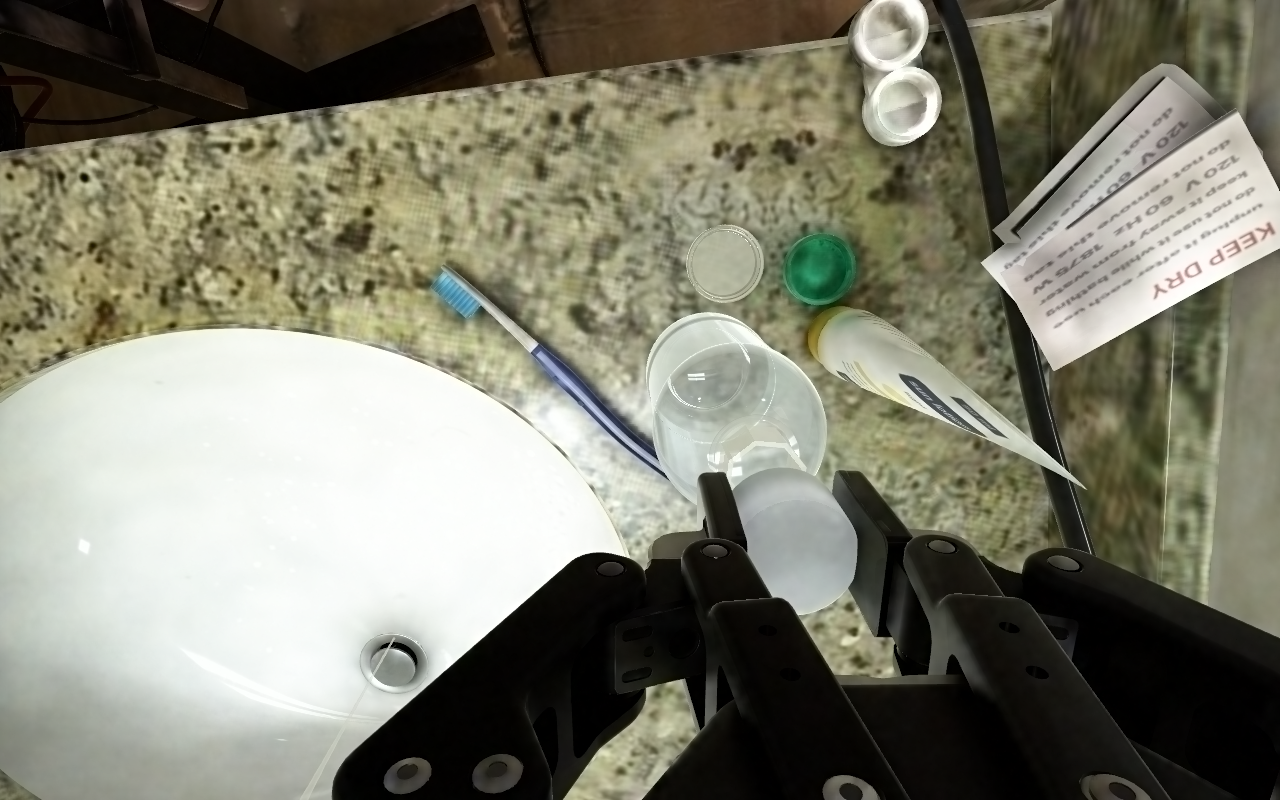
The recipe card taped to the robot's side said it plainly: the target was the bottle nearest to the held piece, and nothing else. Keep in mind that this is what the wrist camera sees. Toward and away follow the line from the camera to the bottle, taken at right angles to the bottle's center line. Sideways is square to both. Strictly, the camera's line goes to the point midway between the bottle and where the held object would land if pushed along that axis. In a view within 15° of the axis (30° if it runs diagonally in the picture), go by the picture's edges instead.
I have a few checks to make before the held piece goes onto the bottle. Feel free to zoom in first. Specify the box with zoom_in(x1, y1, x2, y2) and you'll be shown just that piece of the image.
zoom_in(660, 400, 880, 620)
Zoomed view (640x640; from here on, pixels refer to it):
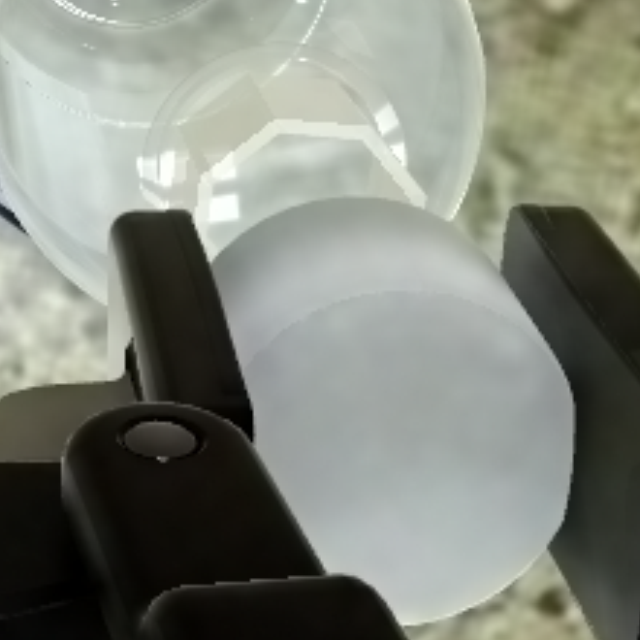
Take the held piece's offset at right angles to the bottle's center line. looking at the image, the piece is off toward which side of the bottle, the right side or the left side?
the left side
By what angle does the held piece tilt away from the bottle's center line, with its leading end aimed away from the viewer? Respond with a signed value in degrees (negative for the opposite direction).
-1
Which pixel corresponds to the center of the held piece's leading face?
[345, 358]
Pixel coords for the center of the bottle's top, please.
[307, 231]
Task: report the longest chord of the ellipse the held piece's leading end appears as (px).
352 px
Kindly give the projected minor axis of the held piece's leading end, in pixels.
317 px
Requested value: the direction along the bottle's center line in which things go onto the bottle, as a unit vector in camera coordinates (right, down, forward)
[0.00, -0.24, 0.97]
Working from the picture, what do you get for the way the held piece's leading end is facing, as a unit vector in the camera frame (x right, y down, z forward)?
[-0.01, -0.26, 0.97]
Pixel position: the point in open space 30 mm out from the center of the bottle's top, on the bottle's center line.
[373, 359]
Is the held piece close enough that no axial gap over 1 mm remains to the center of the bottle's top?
no
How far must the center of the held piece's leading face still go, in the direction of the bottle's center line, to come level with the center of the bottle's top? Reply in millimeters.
28.1 mm
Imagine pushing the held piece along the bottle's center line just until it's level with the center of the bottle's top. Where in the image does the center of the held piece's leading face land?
[287, 239]
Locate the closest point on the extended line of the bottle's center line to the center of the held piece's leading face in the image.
[368, 349]
